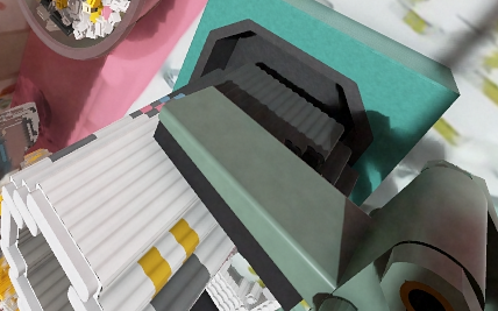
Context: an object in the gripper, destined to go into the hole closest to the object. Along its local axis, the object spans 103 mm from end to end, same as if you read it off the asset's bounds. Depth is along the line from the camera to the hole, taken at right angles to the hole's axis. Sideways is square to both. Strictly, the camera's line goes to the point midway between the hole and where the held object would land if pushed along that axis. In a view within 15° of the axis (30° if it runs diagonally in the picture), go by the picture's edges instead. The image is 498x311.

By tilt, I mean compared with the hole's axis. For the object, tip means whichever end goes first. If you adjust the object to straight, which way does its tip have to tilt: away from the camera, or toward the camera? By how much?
Away from the camera, 3 degrees
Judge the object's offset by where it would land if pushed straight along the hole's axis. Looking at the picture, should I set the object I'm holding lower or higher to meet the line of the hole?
higher
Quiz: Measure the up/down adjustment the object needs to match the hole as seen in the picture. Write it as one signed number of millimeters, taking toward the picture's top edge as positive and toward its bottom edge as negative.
+11 mm
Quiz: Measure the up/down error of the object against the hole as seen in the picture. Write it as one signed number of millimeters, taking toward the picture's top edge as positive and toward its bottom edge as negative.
-11 mm
